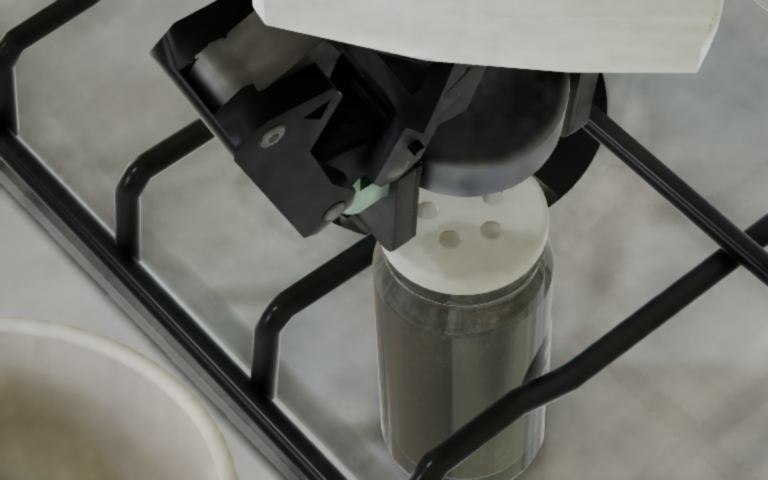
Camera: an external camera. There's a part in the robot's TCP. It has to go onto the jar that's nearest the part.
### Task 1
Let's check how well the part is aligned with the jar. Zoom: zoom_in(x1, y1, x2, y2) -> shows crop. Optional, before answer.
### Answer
zoom_in(230, 0, 640, 410)
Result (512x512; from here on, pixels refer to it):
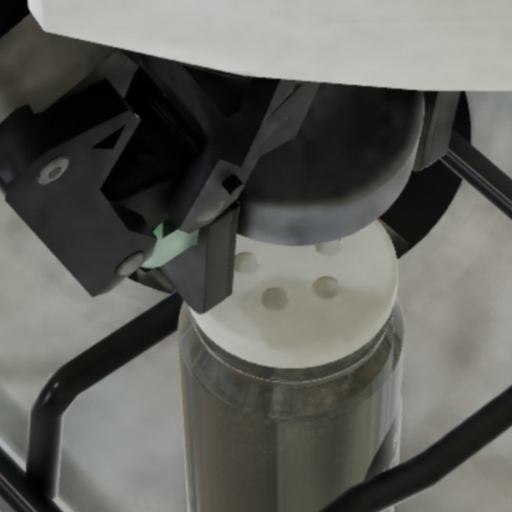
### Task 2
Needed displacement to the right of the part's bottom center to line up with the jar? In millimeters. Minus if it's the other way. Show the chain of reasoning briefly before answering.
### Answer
Bottom at [290, 136], jar at [290, 264]
Gap along the axis ≈ 36.5 mm
Pushed straight on, it lands at [291, 262]
Its miss has a component of 1.0 px to the right
Scale that way ≈ 5.46 px/mm
Offset = 1.0 / 5.46 = 0.2 mm
=> -0.2
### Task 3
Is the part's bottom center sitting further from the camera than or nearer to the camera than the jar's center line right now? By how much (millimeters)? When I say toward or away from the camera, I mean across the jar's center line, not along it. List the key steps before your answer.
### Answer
Bottom at [290, 136], jar at [290, 264]
Gap along the axis ≈ 36.5 mm
Pushed straight on, it lands at [291, 262]
Its miss has a component of 1.5 px further from the camera
Scale that way ≈ 4.37 px/mm
Offset = 1.5 / 4.37 = 0.3 mm
=> further, 0.3 mm
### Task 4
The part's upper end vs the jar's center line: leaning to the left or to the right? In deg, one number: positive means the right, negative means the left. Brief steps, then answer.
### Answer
Bottom at [290, 136]
10 mm back along its center line: [294, 107]
If it were straight, that would be at [290, 99]
The difference has a component of 4.4 px to the right
At about 5.87 px/mm, that's 4.4 / 5.87 = 0.7 mm
Its upper end leans asin(0.7 / 10) = 4° that way, so its bottom points to the left
=> 4
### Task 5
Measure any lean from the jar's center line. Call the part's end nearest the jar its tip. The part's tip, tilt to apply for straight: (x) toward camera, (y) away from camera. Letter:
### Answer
x
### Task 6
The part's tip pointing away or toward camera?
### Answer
away
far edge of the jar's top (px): [290, 180]
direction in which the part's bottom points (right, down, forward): [-0.04, 0.45, 0.89]
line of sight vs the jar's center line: 37 deg
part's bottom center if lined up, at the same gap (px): [289, 138]
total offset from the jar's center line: 0.4 mm
